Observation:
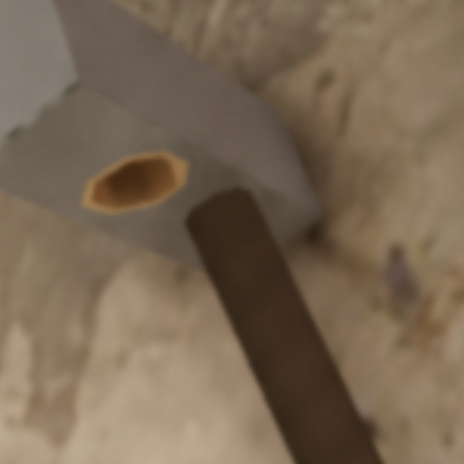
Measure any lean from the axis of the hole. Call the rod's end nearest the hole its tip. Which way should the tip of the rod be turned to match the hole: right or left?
Right
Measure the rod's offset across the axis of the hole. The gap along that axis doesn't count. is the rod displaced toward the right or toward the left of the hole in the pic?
toward the right
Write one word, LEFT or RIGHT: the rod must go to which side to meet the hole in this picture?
LEFT
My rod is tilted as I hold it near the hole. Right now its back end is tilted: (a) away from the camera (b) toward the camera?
a
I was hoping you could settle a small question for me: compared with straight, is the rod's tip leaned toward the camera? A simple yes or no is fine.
Yes
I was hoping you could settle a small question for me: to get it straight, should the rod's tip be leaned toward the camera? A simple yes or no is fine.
No
